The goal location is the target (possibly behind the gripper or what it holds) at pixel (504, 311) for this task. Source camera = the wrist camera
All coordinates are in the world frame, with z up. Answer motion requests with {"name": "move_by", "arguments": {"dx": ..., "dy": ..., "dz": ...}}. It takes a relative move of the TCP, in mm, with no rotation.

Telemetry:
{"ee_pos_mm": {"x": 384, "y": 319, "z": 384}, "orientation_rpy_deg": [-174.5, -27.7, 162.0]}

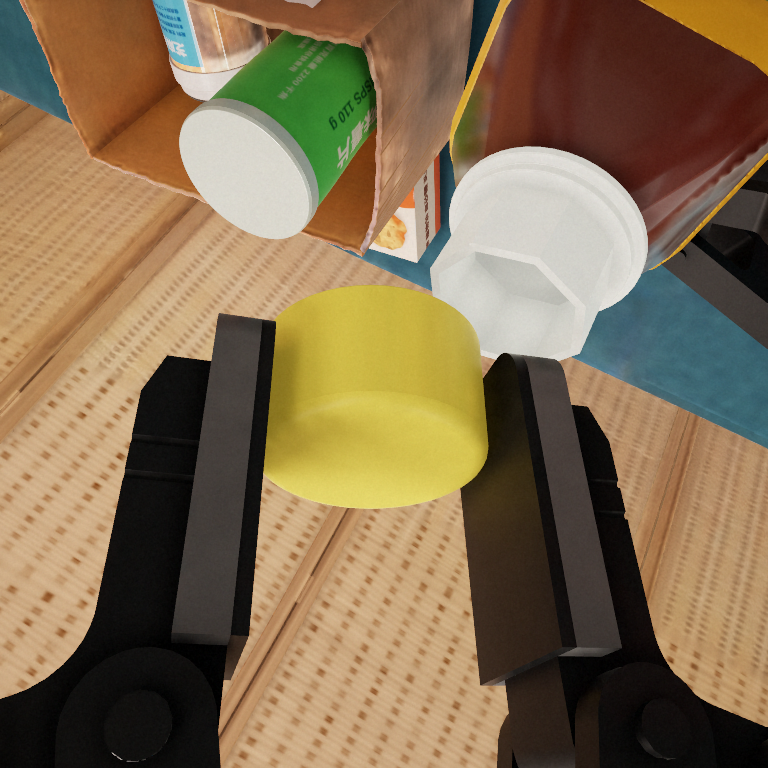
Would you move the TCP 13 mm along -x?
{"name": "move_by", "arguments": {"dx": -13, "dy": 0, "dz": 0}}
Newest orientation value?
[-174.5, -27.7, 162.0]
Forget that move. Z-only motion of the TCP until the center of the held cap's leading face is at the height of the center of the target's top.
{"name": "move_by", "arguments": {"dx": 0, "dy": 0, "dz": -17}}
